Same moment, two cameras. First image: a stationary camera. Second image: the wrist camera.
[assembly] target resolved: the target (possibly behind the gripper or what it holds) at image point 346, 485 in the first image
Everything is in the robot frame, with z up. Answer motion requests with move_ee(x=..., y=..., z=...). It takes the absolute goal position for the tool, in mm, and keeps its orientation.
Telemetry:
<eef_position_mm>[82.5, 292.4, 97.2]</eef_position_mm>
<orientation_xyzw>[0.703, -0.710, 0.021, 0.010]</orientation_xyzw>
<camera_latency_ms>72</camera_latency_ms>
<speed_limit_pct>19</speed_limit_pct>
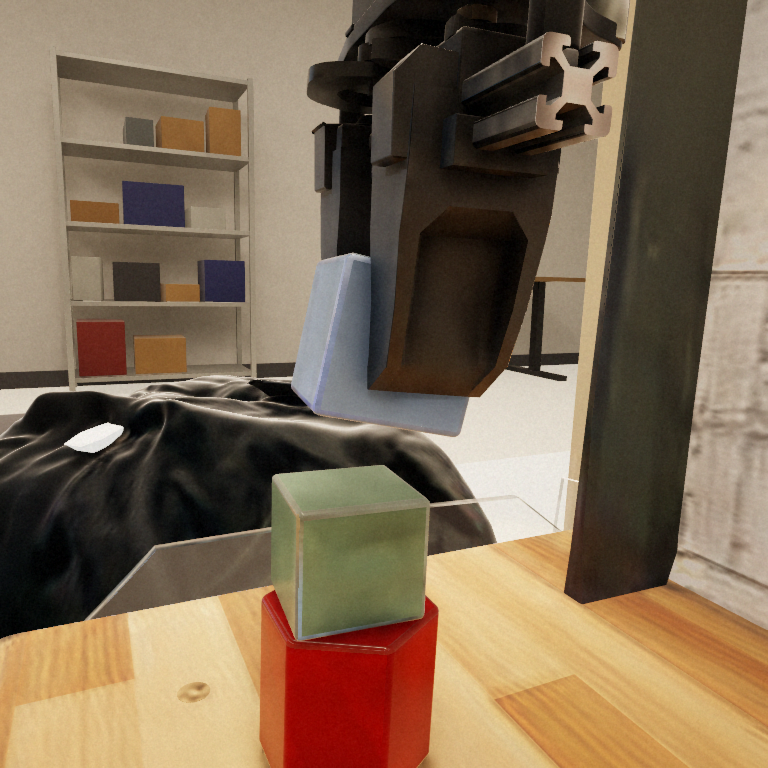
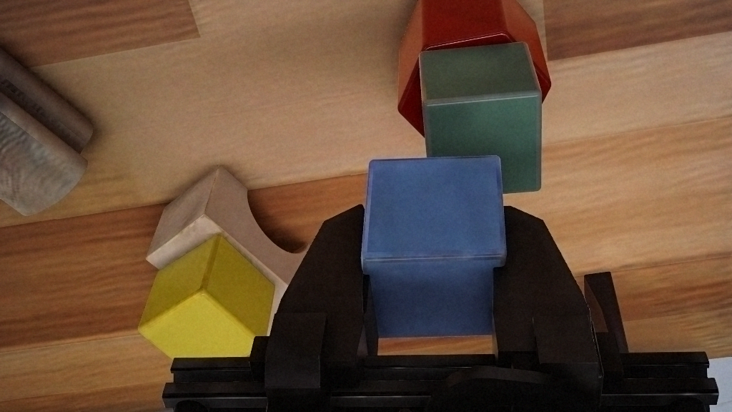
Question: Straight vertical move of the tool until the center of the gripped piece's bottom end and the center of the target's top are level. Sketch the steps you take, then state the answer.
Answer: Now at [82.5, 292.4, 97.2]
Move by [0.0, 0.0, -19.7]
x: 82.5 + 0.0 = 82.5
y: 292.4 + 0.0 = 292.4
z: 97.2 - 19.7 = 77.5
So: move_ee(x=82.5, y=292.4, z=77.5)
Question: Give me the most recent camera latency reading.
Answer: 72 ms
